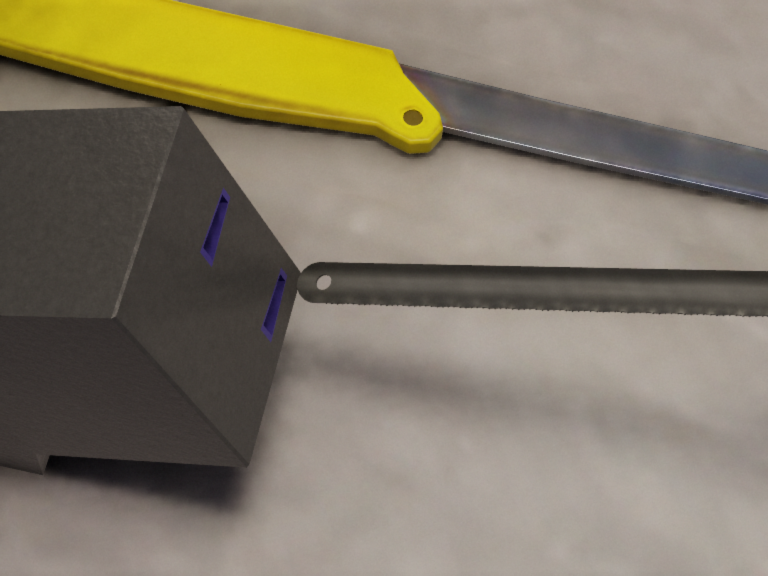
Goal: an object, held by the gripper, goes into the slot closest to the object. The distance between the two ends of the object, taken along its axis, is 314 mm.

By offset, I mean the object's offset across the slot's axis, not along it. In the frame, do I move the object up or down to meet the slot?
down

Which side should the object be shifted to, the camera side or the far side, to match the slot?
The camera side, 4.8 mm.

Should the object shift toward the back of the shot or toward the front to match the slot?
Toward the front
